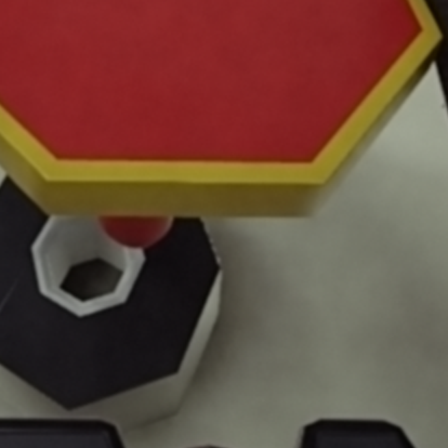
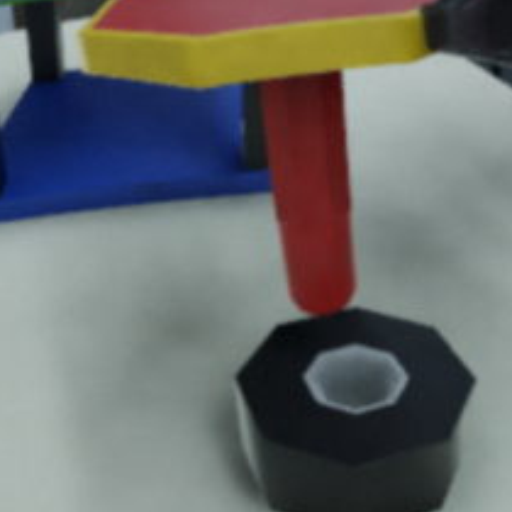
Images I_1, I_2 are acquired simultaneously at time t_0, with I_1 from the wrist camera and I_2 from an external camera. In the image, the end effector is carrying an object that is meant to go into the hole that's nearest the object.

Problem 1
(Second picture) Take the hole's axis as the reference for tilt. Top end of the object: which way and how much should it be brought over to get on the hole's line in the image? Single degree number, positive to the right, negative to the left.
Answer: 6.4°
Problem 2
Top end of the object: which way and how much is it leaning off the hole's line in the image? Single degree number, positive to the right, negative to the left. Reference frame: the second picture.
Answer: -6.4°
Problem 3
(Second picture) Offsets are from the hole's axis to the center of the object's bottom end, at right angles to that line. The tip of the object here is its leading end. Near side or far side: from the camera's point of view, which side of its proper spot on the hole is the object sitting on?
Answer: Far side
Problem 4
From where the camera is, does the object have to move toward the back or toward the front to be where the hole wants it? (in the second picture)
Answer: front
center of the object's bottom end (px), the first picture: (133, 217)
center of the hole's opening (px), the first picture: (87, 253)
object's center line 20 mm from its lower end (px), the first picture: (140, 144)
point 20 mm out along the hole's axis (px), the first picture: (79, 196)
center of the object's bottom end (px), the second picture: (323, 299)
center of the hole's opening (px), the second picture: (355, 377)
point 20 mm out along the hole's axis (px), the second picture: (358, 290)
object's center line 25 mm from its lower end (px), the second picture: (309, 178)
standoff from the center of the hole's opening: 14.0 mm
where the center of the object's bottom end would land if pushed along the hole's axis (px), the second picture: (324, 357)
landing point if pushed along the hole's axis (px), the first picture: (135, 256)
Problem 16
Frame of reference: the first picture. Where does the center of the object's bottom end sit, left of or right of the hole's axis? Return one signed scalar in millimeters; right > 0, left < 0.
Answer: 8.5
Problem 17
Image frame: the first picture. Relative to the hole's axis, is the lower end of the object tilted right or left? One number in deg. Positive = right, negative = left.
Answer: -5.5
